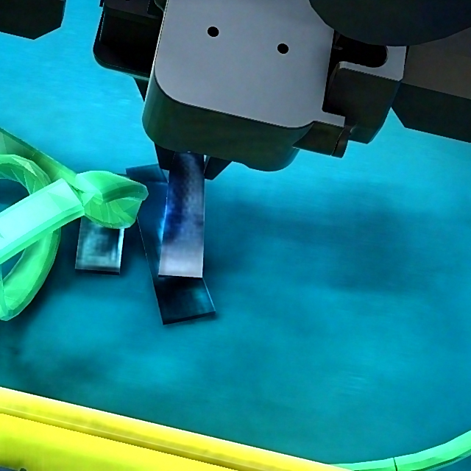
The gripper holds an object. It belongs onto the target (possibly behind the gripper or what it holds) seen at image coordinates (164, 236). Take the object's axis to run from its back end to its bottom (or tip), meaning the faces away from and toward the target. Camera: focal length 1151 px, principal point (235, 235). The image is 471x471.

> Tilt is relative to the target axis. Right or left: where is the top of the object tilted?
right
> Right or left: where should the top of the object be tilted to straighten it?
left
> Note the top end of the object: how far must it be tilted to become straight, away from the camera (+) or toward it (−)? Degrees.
12.7°
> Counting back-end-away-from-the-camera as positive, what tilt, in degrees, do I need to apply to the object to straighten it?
12.7 degrees
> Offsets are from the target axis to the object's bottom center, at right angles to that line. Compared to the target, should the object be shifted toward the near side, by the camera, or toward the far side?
Toward the near side, 1.7 mm.
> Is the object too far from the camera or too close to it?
Too far from the camera, by 1.7 mm.
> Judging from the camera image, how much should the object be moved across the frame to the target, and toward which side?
7.1 mm toward the left
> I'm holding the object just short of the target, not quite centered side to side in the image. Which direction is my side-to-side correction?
Leftward.
